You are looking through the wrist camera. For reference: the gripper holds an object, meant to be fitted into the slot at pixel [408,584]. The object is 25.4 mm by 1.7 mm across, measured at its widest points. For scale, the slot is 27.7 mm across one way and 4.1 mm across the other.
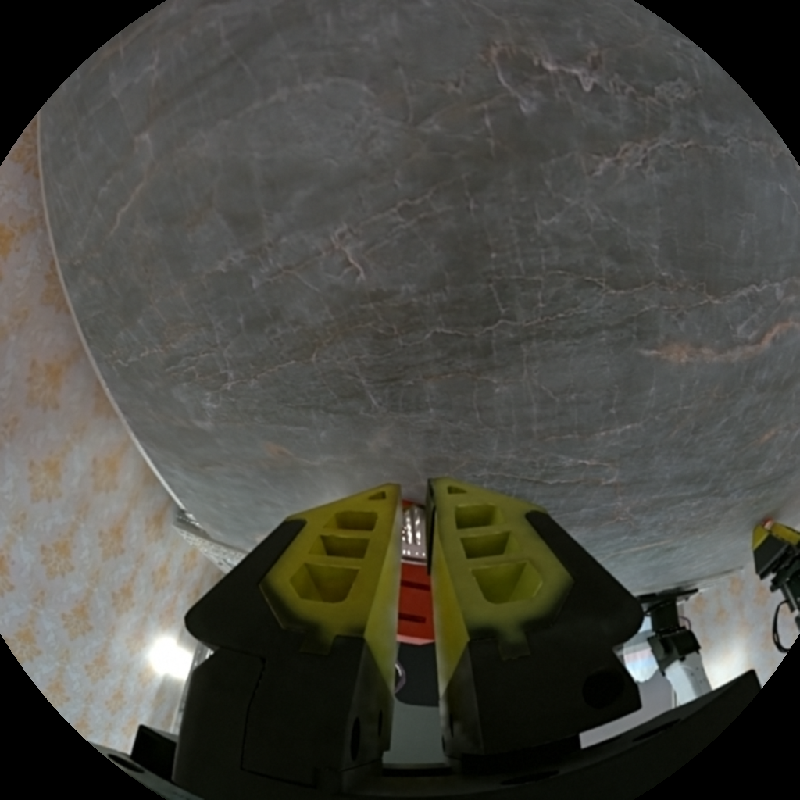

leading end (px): (417, 562)
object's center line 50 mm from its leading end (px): (414, 506)
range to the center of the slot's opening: 20.2 cm
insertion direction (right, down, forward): [-0.21, 0.72, 0.67]
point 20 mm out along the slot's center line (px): (417, 575)
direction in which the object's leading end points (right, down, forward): [0.06, 0.76, 0.65]
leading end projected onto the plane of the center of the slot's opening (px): (392, 590)
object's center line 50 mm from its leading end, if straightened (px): (458, 513)
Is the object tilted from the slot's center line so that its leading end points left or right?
right
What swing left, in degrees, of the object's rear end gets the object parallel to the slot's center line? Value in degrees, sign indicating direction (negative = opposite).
-15.5
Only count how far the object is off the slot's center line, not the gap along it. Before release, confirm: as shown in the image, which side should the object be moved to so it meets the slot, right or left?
Right
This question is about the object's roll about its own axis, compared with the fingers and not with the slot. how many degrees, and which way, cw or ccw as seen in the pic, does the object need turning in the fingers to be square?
10.5° ccw
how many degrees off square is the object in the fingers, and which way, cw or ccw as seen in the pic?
10.5° cw
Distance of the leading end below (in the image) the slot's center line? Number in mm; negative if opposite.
4
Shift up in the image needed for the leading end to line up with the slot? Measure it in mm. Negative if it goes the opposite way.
4
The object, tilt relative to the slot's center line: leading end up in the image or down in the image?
down
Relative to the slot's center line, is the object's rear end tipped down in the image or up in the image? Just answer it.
up
